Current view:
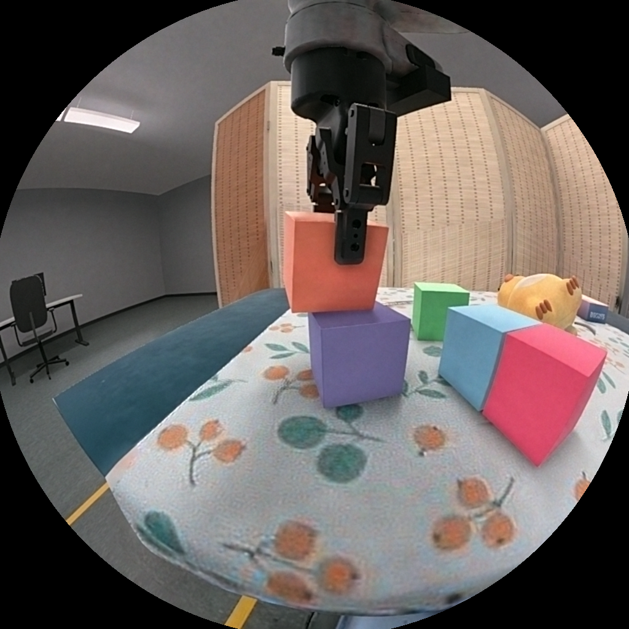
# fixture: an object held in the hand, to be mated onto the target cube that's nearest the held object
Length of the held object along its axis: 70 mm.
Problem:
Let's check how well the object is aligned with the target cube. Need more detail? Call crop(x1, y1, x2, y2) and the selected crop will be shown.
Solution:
crop(210, 110, 470, 370)
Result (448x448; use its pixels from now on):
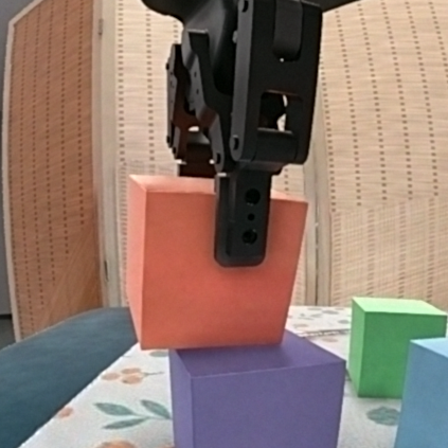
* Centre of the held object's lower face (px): (196, 315)
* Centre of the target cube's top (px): (247, 346)
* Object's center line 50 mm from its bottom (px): (205, 224)
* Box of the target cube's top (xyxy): [166, 326, 348, 377]
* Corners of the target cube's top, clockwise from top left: (166, 336), (284, 326), (348, 360), (189, 377)
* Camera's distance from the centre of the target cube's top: 19.1 cm
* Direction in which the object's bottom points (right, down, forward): [-0.07, 0.86, 0.51]
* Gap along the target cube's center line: 12.5 mm
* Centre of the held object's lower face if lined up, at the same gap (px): (247, 321)
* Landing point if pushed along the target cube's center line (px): (197, 337)
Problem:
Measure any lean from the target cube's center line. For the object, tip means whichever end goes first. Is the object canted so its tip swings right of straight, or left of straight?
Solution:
Left
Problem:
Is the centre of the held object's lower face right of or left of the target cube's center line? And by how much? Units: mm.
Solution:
Left, 26.1 mm
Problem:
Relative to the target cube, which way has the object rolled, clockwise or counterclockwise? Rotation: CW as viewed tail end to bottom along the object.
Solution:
Counterclockwise
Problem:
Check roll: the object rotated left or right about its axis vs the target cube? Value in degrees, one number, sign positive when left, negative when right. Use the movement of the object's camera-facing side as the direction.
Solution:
-4
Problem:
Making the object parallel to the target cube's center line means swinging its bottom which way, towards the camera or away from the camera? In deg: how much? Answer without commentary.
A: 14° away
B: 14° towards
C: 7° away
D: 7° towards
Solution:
B
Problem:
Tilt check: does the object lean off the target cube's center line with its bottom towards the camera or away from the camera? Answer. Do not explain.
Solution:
Away
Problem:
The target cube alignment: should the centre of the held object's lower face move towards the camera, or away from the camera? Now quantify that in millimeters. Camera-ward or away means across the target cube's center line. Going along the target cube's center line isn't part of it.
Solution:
Towards, 20.6 mm
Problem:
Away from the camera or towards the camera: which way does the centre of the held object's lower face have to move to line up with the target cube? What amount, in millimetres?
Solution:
Towards, 20.6 mm
